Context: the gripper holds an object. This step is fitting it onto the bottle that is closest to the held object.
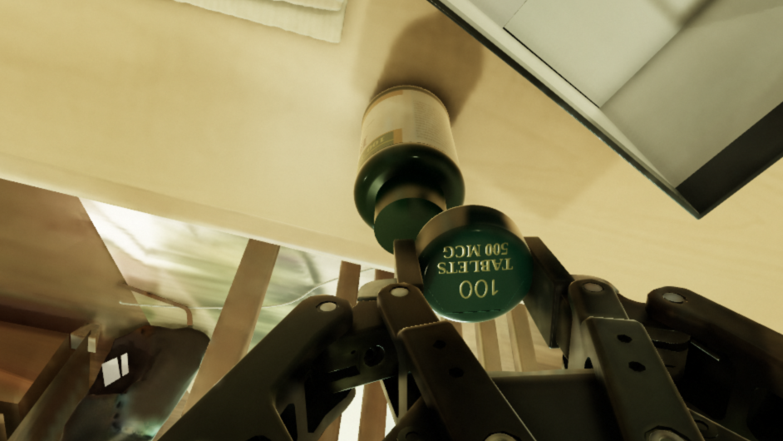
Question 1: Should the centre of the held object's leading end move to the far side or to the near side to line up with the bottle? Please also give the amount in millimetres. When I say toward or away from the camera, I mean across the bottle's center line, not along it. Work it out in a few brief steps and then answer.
Leading end at (468, 252), bottle at (411, 229)
Gap along the axis ≈ 23.7 mm
Pushed straight on, it lands at (459, 213)
Its miss has a component of 9.7 px to the near side
Scale that way ≈ 2.0 px/mm
Offset = 9.7 / 2.0 = 4.8 mm
Final answer: far side, 4.8 mm

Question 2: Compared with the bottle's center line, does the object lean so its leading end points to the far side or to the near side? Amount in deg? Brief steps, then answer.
If it were straight, the object would be seen about 41° from end-on
It's seen about 36° from end-on
Its rear end leans 41 - 36 = 5° to the near side, so its leading end points to the far side
Final answer: far side, 5°
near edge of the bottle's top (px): (406, 197)
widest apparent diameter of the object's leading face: 111 px
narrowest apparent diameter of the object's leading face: 91 px
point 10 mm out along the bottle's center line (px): (412, 244)
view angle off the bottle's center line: 37°
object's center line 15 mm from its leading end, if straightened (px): (474, 282)
